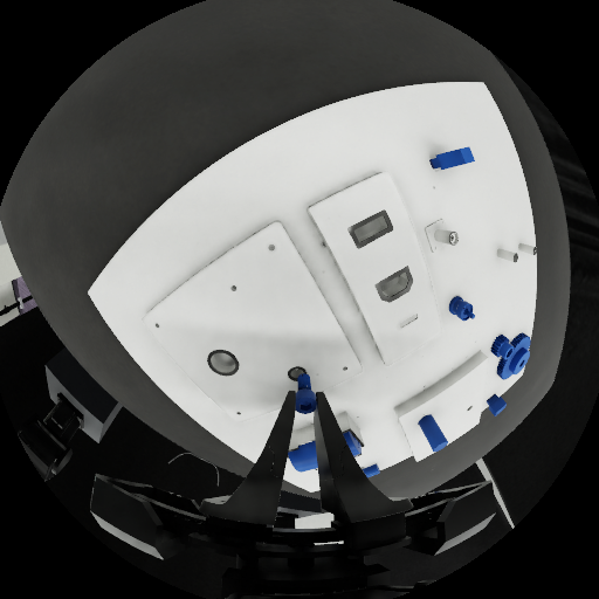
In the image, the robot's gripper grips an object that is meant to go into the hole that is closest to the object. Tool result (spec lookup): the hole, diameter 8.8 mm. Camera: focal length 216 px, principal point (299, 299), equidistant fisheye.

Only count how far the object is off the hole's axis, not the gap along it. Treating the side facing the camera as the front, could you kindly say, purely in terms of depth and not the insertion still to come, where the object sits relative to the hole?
Behind it

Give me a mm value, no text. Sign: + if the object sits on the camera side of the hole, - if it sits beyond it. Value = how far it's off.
-3.2

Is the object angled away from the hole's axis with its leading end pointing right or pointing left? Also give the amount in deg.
Right, 1 degree

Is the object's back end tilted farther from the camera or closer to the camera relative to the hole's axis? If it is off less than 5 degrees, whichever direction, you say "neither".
Closer

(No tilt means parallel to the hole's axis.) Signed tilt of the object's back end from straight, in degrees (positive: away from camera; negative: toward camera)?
-8°

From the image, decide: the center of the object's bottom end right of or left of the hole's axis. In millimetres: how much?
Right, 4.1 mm

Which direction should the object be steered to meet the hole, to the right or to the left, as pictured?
It should be steered to the left.
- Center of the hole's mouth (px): (297, 374)
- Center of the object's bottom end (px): (303, 378)
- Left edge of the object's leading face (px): (297, 378)
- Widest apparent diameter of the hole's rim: 13 px
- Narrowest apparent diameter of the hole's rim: 10 px
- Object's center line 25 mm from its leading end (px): (305, 402)
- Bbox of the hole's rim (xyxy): [290, 369, 303, 379]
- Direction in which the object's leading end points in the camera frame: [-0.03, -0.23, 0.97]
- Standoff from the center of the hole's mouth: 0.8 mm
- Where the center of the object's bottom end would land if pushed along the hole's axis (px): (303, 377)
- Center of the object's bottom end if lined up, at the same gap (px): (297, 375)
